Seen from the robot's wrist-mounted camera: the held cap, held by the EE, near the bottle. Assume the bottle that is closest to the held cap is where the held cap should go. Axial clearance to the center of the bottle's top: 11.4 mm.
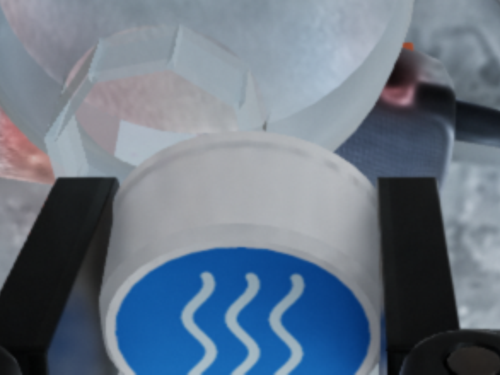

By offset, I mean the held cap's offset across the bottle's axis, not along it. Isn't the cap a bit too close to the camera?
No
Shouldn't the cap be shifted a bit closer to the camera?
Yes
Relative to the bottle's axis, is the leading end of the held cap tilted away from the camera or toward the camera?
toward
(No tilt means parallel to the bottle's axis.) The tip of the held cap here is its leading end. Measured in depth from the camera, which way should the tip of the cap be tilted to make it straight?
Away from the camera
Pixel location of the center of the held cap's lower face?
(249, 235)
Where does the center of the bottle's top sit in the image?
(154, 157)
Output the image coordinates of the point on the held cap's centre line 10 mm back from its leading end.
(243, 305)
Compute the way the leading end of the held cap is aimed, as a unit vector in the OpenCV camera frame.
[0.01, -0.54, 0.84]
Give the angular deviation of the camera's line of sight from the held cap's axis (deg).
47°
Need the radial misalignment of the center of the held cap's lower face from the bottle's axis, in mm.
12.3 mm
